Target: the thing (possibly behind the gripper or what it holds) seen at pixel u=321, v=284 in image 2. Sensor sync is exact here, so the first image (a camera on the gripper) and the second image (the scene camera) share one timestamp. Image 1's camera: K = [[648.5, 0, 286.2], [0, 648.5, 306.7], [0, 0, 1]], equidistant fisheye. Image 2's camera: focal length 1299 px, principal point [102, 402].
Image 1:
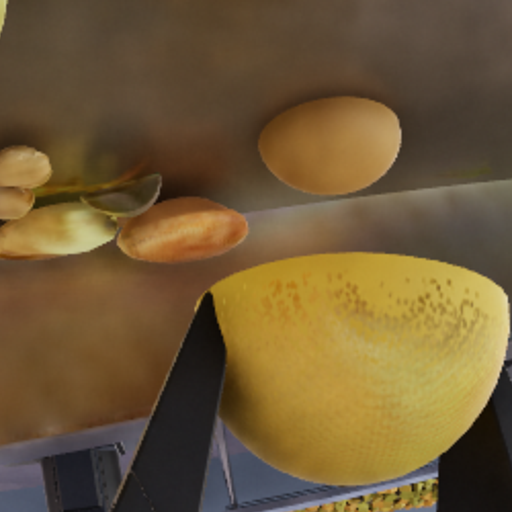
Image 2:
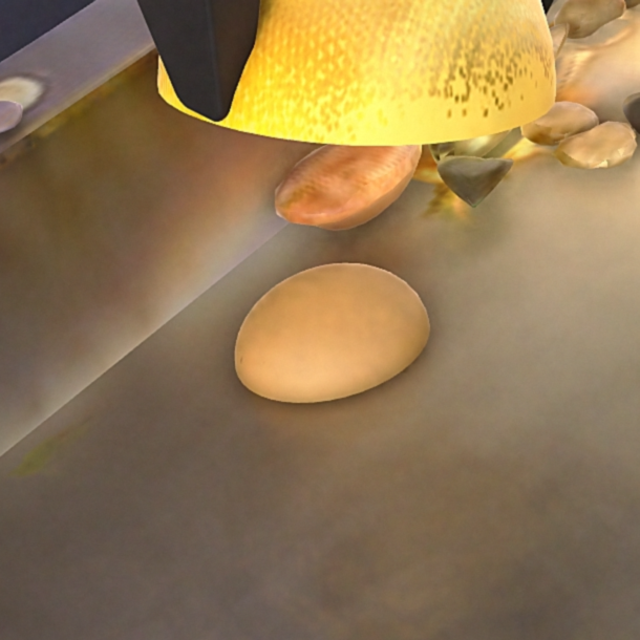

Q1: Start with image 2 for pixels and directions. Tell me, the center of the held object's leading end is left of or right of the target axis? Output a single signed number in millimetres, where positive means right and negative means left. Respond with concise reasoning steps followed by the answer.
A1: Leading end at [344, 88], target at [321, 284]
Gap along the axis ≈ 32.1 mm
Pushed straight on, it lands at [370, 268]
Its miss has a component of 51.7 px right
Scale that way ≈ 6.3 px/mm
Offset = 51.7 / 6.3 = 8.2 mm
Final answer: 8.2
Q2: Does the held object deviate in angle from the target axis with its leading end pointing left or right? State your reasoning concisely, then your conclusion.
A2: Leading end at [344, 88]
10 mm back along its center line: [347, 18]
If it were straight, that would be at [335, 24]
The difference has a component of 13.8 px right
At about 7.18 px/mm, that's 13.8 / 7.18 = 1.9 mm
Its rear end leans asin(1.9 / 10) = 11° that way, so its leading end points left
Final answer: left
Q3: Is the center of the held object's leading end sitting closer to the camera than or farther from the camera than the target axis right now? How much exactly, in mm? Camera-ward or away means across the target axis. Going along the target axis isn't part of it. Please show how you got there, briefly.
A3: Image 2: leading end at [344, 88], target at [321, 284]
Image 1: leading end at [353, 322], target at [344, 183]
Let g be the gap along the axis, d the offset away from image 2's camera, and s the offset to the right in image 2
s ≈ 8.2 mm
In image 2 it looks 27.8 mm out along the axis: 0.83 g + 0.56 d - 0.01 s = 27.8
In image 1 it looks -5.4 mm across the axis (right is positive): -0.91 d - 0.41 s = -5.4
Solving: g = 32.1 mm, d = 2.2 mm
Final answer: farther, 2.2 mm
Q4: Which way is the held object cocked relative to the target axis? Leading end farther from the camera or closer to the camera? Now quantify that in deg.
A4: closer, 11°
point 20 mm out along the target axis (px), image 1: [368, 268]
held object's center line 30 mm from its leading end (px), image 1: [347, 484]
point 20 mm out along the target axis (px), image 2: [302, 177]
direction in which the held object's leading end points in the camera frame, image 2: [0.04, 0.88, 0.47]
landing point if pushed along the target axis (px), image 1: [314, 176]
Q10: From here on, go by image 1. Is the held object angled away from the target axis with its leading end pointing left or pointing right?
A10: right
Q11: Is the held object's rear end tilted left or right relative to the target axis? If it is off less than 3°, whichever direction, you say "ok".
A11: left
